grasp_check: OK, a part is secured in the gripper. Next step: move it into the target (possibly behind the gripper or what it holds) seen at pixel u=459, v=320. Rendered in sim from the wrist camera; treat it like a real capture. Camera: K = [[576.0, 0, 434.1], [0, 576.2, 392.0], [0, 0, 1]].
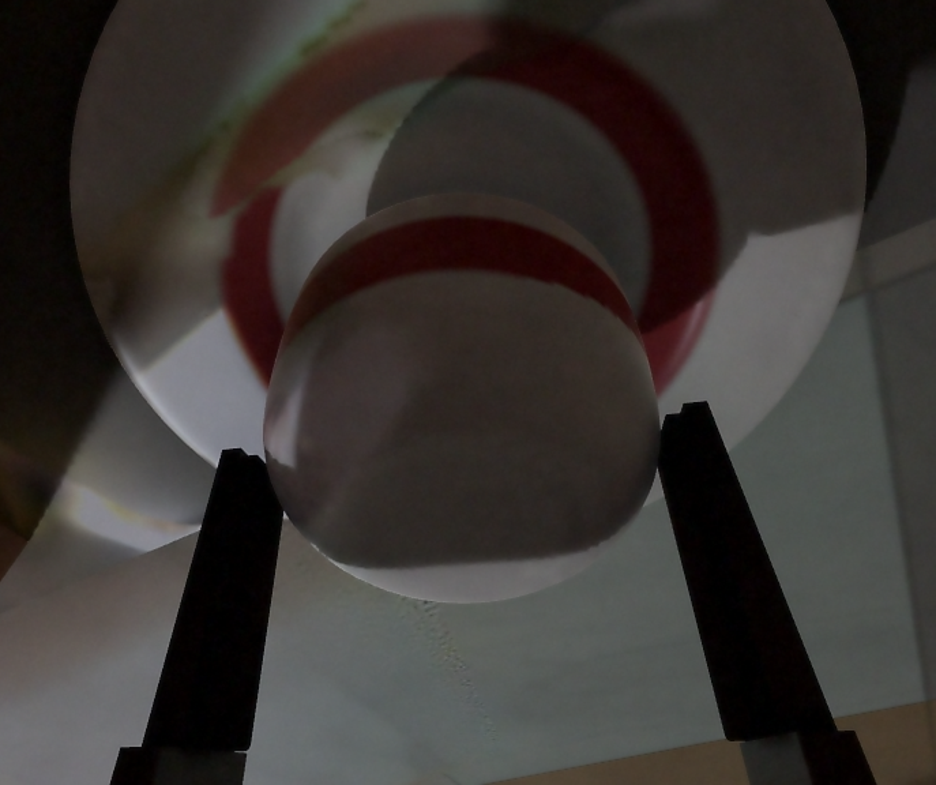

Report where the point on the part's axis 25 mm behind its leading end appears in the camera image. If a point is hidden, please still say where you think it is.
(458, 425)
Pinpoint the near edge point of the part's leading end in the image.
(456, 190)
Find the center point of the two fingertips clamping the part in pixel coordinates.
(456, 453)
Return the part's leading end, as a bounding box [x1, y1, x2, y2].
[296, 190, 628, 470]
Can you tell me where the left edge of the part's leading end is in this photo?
(298, 357)
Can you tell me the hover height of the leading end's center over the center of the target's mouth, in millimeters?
2.9 mm
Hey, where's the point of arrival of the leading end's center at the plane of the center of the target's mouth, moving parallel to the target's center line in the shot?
(459, 348)
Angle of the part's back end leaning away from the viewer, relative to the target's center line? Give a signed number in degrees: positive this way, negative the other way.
1
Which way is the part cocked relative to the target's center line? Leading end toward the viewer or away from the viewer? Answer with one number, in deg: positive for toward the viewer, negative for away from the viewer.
1
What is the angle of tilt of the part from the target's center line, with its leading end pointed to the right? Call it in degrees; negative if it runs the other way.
1
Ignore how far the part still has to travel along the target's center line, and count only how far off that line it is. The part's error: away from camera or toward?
Away from the camera.
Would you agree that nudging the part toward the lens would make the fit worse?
No
